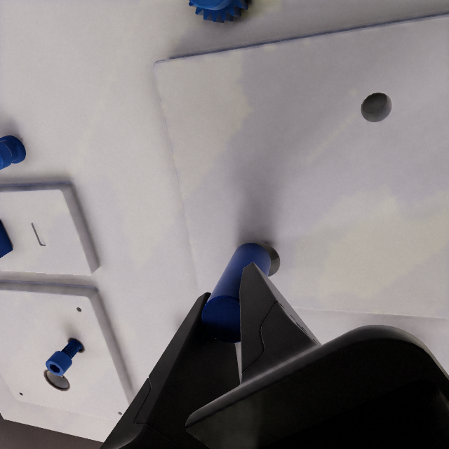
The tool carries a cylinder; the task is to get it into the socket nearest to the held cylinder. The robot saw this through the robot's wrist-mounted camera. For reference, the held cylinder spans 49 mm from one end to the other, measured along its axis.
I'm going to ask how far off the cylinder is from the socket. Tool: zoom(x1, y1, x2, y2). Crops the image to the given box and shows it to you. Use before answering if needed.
zoom(170, 230, 350, 410)
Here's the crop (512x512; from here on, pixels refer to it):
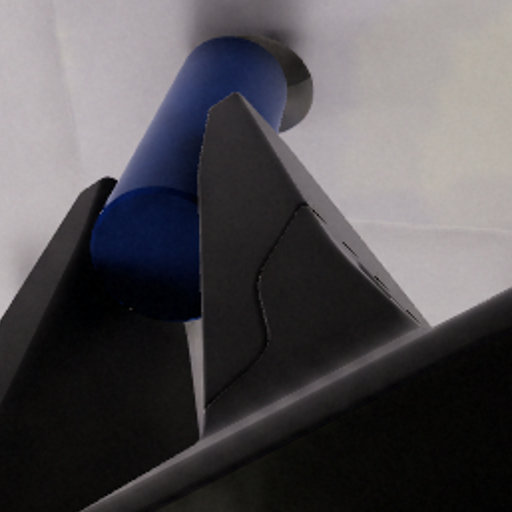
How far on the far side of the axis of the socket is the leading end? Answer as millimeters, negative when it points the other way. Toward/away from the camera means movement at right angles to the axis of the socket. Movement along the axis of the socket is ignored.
-0.4
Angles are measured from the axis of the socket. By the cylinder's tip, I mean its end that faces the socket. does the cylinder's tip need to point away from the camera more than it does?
no
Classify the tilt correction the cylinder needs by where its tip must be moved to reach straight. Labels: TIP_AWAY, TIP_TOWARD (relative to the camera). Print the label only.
TIP_TOWARD
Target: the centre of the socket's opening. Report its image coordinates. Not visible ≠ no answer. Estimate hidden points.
[255, 86]
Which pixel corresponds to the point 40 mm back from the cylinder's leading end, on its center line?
[181, 215]
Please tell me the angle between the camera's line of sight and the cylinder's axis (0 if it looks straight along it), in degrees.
22°
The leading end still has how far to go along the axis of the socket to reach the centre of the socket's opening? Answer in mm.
2.4 mm
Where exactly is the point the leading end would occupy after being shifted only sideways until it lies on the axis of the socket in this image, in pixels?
[251, 95]
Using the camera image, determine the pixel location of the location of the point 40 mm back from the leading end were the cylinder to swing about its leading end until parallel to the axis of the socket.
[157, 273]
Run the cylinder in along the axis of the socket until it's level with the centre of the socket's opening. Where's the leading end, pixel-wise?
[236, 77]
